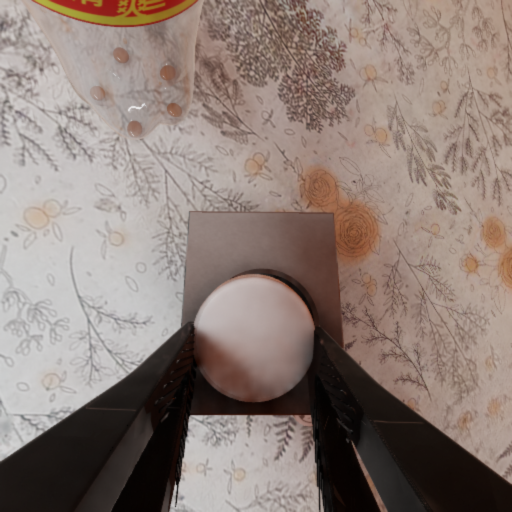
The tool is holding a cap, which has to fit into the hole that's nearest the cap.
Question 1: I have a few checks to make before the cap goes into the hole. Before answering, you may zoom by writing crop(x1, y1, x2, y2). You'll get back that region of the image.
crop(120, 260, 340, 480)
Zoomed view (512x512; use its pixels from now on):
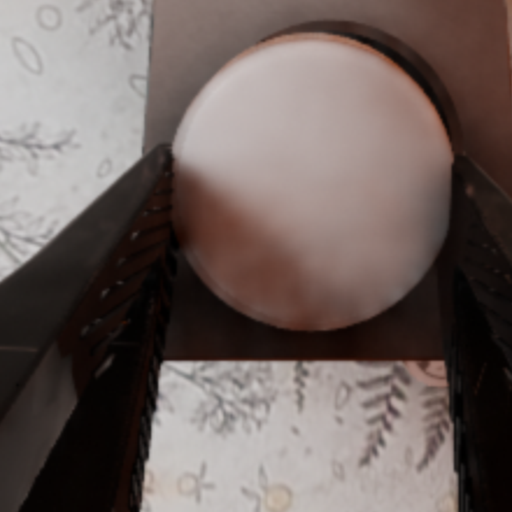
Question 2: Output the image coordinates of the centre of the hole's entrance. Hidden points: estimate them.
[332, 148]
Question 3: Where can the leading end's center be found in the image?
[311, 163]
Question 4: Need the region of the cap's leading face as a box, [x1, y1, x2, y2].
[180, 32, 440, 295]
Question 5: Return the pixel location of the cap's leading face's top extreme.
[311, 32]
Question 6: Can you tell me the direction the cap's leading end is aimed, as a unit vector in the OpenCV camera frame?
[-0.02, 0.05, 1.00]
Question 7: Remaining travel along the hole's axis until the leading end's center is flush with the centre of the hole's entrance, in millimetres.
Hard to tell when looking along the axis: about 0 to 6 mm. A look from the side would help.
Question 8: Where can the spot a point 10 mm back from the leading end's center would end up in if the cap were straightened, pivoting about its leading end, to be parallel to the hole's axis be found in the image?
[312, 160]
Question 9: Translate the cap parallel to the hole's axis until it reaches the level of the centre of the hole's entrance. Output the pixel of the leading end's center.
[310, 163]
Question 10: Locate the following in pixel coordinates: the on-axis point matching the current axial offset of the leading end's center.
[333, 147]
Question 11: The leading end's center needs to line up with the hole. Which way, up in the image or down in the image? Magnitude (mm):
Up, 2 mm
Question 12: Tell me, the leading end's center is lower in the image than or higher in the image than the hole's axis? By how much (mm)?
Lower, 2 mm
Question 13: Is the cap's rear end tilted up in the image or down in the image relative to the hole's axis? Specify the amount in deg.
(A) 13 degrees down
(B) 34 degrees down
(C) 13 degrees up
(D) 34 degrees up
A
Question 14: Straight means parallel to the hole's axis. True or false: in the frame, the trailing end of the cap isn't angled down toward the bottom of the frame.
False
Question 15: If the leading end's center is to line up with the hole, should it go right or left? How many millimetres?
Right, 3 mm
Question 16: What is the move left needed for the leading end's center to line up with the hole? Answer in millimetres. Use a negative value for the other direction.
-3
